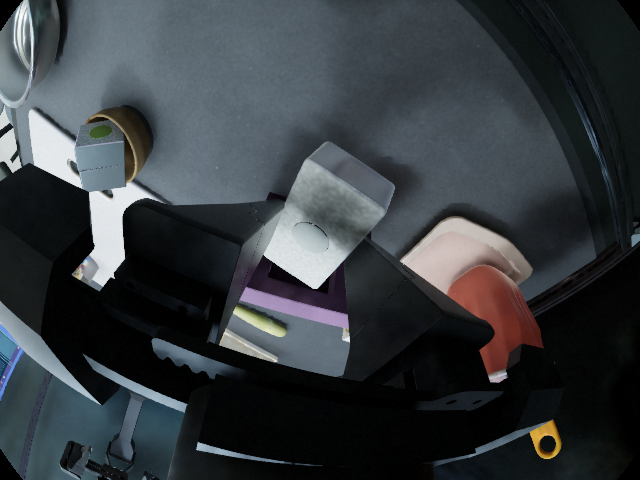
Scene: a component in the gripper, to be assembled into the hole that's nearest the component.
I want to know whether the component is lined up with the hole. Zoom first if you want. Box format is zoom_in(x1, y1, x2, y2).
zoom_in(190, 80, 430, 320)
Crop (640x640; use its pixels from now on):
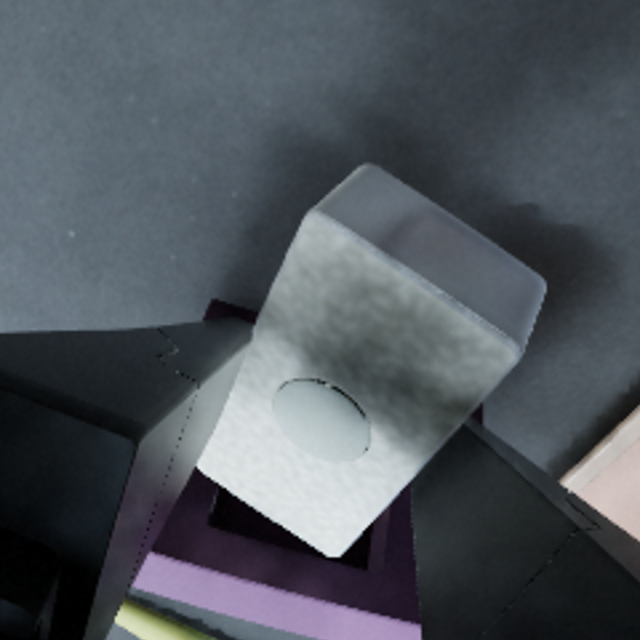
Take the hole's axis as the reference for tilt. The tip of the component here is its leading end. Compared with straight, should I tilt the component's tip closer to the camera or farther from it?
Closer to the camera.
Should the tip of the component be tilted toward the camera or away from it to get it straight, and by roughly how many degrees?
Toward the camera, 3°
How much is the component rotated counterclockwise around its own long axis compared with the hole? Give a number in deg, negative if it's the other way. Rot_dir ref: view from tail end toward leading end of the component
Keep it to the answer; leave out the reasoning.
-16
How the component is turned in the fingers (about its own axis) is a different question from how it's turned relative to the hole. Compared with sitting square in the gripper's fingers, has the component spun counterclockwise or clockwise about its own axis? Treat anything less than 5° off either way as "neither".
clockwise
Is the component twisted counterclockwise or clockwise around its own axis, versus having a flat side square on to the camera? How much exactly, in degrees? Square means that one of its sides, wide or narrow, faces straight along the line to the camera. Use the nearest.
clockwise, 1°
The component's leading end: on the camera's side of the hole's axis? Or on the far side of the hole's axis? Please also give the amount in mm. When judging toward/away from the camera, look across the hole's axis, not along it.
camera's side, 5 mm
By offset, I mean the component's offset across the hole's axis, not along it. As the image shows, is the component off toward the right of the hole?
No
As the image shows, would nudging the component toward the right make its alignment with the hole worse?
No
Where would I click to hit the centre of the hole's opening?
(304, 505)
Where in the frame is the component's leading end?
(285, 481)
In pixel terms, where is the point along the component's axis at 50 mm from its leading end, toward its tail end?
(382, 334)
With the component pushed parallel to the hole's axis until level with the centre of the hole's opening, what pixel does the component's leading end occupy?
(274, 512)
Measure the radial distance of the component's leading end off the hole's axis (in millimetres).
8 mm
